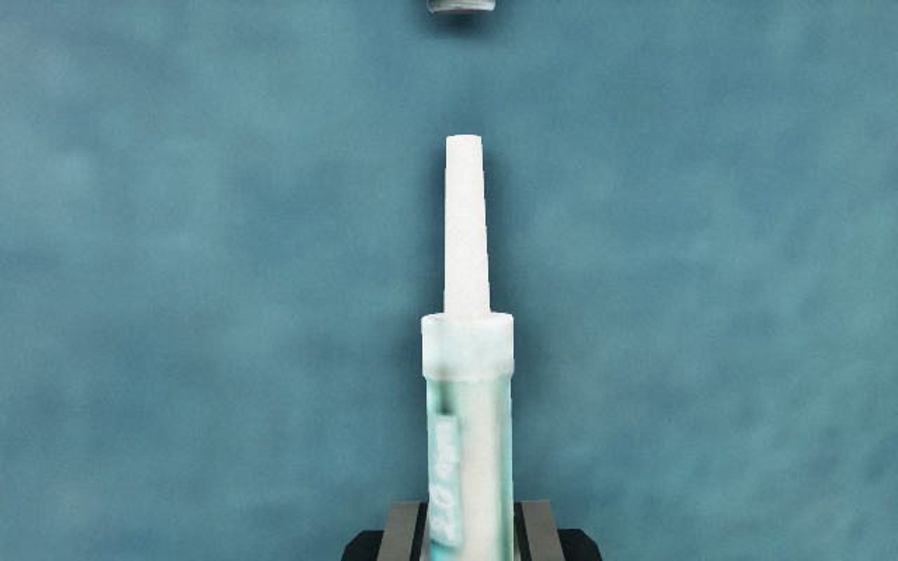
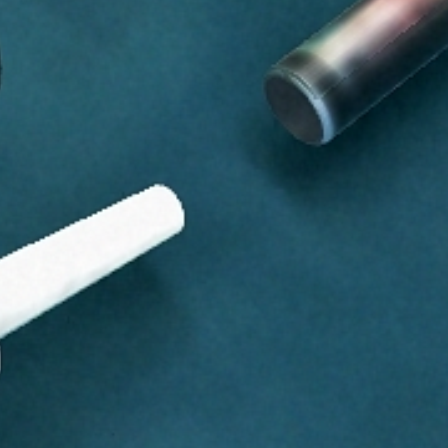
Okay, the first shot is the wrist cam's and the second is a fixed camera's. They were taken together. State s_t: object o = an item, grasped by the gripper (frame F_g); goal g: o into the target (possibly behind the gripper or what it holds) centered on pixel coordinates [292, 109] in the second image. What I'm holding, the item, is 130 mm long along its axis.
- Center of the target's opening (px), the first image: (461, 11)
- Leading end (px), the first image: (463, 137)
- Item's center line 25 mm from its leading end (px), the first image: (466, 282)
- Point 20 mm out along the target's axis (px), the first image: (462, 135)
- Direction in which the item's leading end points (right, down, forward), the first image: [-0.02, -1.00, -0.05]
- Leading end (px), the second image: (167, 208)
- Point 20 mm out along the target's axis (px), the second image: (168, 206)
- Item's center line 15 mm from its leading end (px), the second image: (67, 262)
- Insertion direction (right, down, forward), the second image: [0.74, -0.59, 0.33]
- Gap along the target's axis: 20.4 mm
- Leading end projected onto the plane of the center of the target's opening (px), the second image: (294, 109)
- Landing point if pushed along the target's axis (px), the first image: (462, 11)
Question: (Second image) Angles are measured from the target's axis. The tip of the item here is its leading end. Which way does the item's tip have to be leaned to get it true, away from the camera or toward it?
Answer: Toward
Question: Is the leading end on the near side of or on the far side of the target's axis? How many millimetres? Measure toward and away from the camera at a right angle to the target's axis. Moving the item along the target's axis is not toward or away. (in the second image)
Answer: 0.3 mm to the near side
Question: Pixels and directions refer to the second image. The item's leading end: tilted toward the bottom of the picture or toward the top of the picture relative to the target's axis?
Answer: Down
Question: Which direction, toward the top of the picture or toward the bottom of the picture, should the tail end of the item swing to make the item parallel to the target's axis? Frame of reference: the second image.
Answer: Down
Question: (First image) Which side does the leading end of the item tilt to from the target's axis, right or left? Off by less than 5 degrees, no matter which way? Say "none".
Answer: none
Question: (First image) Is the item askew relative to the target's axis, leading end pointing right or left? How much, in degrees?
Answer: 0 degrees
